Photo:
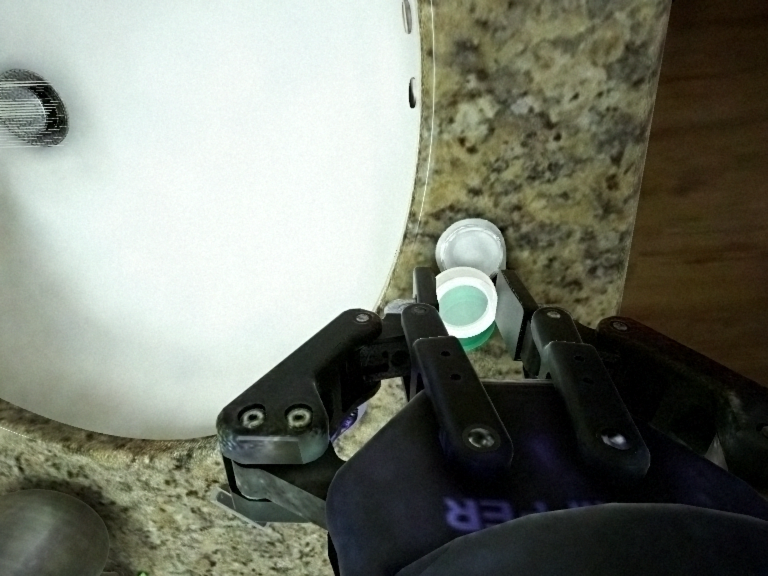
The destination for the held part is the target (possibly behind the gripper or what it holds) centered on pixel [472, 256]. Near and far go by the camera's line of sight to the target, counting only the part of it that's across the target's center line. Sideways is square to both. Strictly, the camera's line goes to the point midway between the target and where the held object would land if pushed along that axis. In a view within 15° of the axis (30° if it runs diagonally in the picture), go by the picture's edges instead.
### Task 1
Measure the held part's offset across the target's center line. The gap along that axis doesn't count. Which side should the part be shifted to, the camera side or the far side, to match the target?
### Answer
The camera side, 13.5 mm.
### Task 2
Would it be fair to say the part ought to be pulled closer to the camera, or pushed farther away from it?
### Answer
pulled
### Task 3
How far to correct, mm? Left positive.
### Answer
-12.1 mm
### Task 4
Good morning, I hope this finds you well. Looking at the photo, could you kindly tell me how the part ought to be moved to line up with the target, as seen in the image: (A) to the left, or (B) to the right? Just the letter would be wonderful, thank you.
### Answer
B
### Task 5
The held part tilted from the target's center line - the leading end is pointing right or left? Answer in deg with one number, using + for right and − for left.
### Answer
0
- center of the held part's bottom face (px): (460, 299)
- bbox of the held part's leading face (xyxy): [424, 266, 496, 329]
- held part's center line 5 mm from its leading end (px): (461, 304)
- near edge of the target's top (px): (461, 229)
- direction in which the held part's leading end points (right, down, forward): [0.02, -0.43, 0.90]
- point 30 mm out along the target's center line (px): (486, 285)
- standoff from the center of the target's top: 7.5 mm
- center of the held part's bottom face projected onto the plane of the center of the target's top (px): (457, 292)
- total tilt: 1°
